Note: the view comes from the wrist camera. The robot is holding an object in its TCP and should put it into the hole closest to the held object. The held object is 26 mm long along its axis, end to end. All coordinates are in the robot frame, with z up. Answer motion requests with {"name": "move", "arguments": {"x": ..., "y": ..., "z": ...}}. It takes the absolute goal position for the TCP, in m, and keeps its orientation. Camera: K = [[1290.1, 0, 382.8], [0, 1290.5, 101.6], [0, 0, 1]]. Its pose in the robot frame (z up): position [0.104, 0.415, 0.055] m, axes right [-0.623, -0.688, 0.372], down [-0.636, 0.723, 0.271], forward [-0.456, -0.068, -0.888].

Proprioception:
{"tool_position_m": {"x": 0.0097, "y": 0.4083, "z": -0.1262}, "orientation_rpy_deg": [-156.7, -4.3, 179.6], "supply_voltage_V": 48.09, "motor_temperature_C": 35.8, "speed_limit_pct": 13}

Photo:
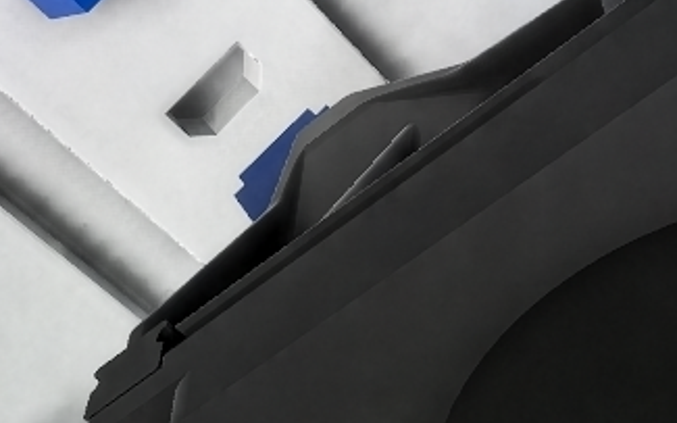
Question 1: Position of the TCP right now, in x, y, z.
{"x": 0.0097, "y": 0.4083, "z": -0.1262}
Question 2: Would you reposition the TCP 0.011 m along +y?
{"name": "move", "arguments": {"x": 0.0097, "y": 0.4193, "z": -0.1262}}
